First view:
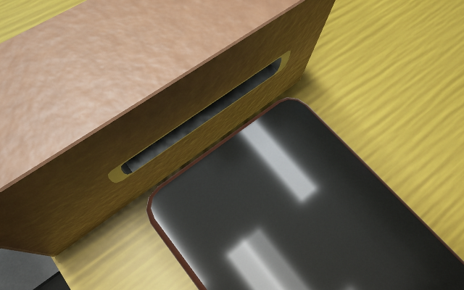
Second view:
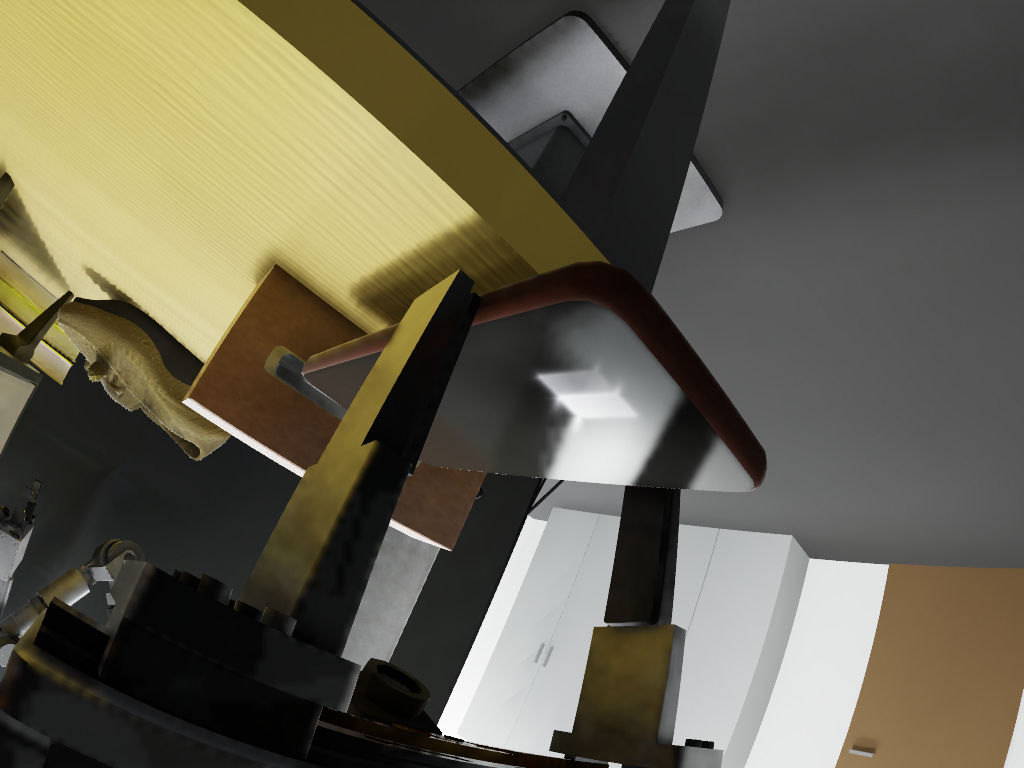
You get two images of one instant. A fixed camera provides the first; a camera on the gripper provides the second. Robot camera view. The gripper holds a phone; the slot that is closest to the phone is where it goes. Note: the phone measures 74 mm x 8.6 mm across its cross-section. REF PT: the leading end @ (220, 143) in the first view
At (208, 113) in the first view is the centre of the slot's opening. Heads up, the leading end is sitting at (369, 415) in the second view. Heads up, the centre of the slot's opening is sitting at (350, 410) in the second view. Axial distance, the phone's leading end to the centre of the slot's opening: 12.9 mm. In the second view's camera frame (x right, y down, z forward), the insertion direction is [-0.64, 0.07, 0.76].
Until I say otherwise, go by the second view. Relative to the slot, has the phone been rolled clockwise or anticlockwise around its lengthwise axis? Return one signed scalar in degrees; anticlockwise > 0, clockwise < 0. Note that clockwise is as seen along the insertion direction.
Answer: -2
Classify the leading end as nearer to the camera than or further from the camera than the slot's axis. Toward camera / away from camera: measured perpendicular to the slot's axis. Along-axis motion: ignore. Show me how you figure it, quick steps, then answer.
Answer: The second view: leading end at (369, 415), slot at (350, 410)
The first view: leading end at (220, 143), slot at (208, 113)
Let g be the gap along the axis, d the offset away from the second view's camera, and s the offset downward in the second view
s ≈ 2.7 mm
In the second view it looks 7.9 mm out along the axis: 0.38 g + 0.93 d - 0.01 s = 7.9
In the first view it looks 11.4 mm out along the axis: 0.93 g + 0.1 d - 0.36 s = 11.4
Solving: g = 13.0 mm, d = 3.2 mm
Answer: further
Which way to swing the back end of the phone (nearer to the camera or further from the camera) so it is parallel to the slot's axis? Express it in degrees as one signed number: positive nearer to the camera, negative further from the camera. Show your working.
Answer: Leading end at (369, 415)
50 mm back along its center line: (428, 412)
If it were straight, that would be at (429, 413)
The difference has a component of 0.5 px nearer to the camera
At about 2.51 px/mm, that's 0.5 / 2.51 = 0.2 mm
Its back end leans asin(0.2 / 50) = 0° that way
Answer: 0
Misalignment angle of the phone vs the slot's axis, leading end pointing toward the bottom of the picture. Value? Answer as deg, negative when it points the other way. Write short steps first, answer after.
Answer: Leading end at (369, 415)
50 mm back along its center line: (428, 412)
If it were straight, that would be at (429, 413)
The difference has a component of 0.2 px toward the top of the picture
At about 2.93 px/mm, that's 0.2 / 2.93 = 0.1 mm
Its back end leans asin(0.1 / 50) = 0° that way
Answer: 0
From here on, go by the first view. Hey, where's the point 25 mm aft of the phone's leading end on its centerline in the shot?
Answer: (264, 194)
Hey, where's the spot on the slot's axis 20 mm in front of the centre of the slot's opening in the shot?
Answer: (241, 151)
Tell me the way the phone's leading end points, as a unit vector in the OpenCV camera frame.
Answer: [-0.64, -0.73, 0.26]
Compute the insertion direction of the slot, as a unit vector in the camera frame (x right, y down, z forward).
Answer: [-0.63, -0.73, 0.26]
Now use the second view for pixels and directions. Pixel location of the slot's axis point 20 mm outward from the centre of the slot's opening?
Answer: (368, 408)
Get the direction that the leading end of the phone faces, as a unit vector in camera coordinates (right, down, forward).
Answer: [-0.64, 0.07, 0.77]
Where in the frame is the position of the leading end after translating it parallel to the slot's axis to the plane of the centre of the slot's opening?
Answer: (357, 415)
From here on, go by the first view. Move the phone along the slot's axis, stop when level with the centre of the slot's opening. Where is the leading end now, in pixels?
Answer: (199, 118)
